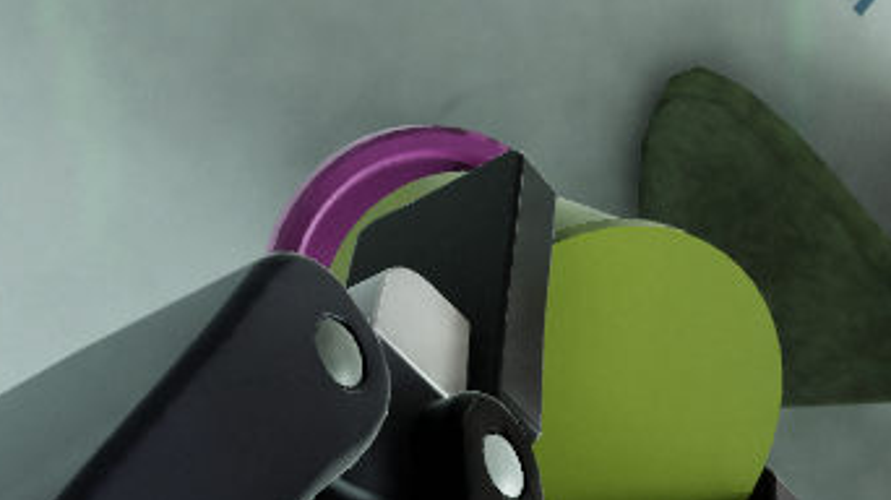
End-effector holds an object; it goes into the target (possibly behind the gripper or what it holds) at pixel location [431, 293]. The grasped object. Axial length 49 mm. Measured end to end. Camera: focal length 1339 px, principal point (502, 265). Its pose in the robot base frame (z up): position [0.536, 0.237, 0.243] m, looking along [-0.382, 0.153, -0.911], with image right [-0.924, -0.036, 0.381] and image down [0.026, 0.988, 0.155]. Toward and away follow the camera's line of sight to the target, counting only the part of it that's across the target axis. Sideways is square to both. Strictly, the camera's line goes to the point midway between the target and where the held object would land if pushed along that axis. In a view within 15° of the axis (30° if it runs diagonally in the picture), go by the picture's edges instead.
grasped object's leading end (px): (444, 297)
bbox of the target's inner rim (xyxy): [293, 151, 559, 430]
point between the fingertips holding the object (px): (585, 356)
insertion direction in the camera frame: [-0.38, -0.16, 0.91]
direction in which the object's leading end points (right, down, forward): [-0.41, -0.30, 0.86]
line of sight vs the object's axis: 30 degrees
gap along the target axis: 12.3 mm
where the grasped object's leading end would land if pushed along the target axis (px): (416, 282)
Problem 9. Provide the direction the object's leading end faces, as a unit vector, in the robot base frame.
[0.04, -0.15, -0.99]
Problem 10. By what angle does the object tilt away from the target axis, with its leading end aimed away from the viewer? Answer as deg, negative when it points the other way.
-6
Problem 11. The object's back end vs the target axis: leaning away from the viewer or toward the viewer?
away
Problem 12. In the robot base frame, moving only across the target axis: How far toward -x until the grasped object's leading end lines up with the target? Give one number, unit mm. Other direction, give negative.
2.5
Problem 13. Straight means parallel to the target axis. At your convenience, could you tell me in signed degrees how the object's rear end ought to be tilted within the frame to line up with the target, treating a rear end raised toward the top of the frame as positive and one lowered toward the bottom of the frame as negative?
+6°
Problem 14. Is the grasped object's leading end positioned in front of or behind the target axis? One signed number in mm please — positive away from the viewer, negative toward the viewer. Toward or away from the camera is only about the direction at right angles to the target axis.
-3.0
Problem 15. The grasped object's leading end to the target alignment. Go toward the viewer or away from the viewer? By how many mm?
3.0 mm away
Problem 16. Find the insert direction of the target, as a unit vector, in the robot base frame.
[0.00, 0.00, -1.00]
